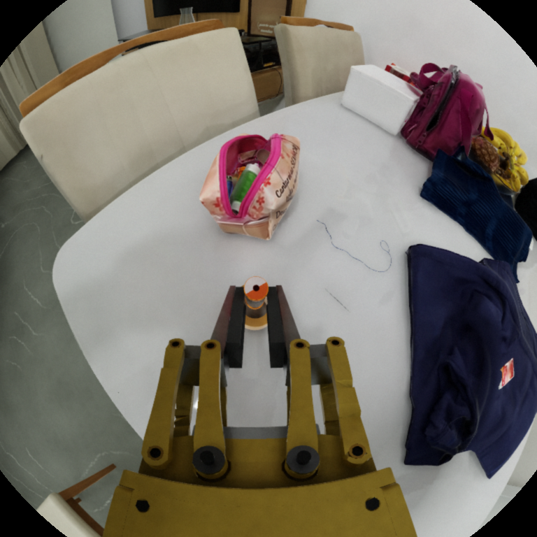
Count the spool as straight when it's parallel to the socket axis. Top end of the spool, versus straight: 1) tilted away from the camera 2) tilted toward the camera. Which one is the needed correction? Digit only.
1

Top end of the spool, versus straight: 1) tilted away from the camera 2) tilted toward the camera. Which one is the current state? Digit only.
2

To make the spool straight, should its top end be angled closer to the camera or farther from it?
It should be angled farther from the camera.

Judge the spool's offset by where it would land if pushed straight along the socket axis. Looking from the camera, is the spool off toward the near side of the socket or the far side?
Far side

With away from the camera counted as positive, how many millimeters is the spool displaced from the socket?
3 mm

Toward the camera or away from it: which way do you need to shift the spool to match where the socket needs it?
Toward
